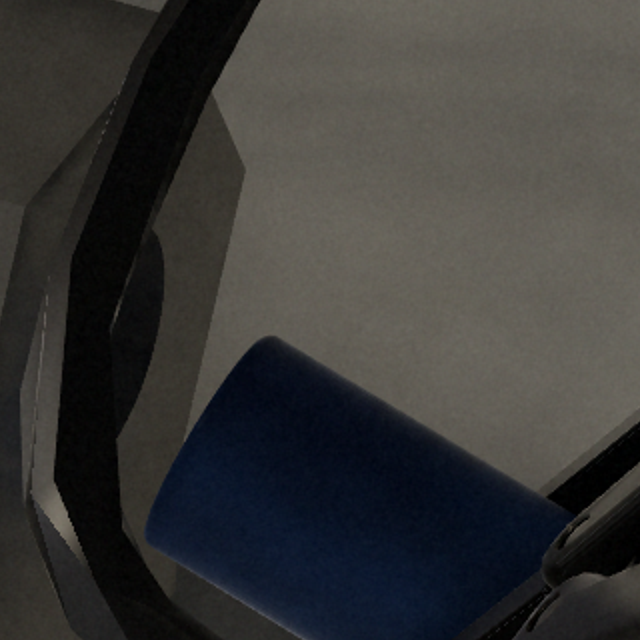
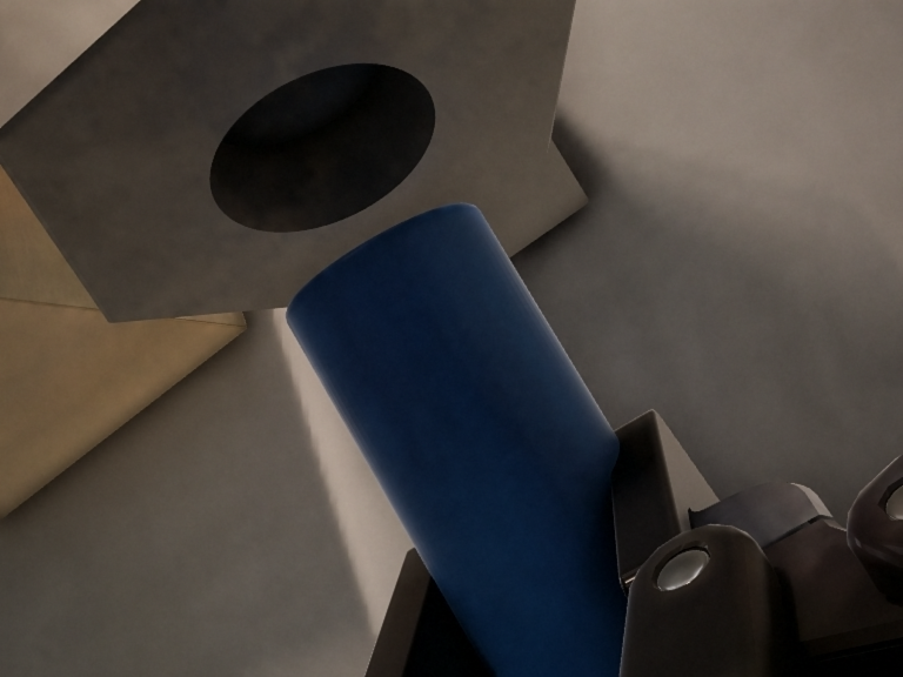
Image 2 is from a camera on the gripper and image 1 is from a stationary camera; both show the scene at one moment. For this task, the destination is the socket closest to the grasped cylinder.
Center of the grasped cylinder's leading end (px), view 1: (204, 435)
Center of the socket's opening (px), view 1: (109, 350)
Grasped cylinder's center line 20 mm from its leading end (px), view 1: (350, 523)
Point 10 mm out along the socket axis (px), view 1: (186, 373)
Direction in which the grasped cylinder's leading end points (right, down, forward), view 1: [-0.85, -0.51, 0.16]
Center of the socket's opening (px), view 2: (326, 155)
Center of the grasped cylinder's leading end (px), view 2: (380, 260)
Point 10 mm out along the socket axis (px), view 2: (356, 214)
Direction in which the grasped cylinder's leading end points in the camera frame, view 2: [-0.51, -0.86, 0.10]
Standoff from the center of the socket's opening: 13.4 mm
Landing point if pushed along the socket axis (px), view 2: (341, 183)
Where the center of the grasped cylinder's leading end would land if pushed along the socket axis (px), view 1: (101, 403)
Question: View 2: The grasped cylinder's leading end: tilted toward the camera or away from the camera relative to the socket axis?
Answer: Toward
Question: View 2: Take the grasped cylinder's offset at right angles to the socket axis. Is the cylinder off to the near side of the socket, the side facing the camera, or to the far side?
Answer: far
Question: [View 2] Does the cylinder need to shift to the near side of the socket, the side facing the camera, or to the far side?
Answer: near
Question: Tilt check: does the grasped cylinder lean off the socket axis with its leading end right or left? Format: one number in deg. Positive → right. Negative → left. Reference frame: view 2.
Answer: -4
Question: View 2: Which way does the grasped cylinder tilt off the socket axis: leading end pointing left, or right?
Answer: Left
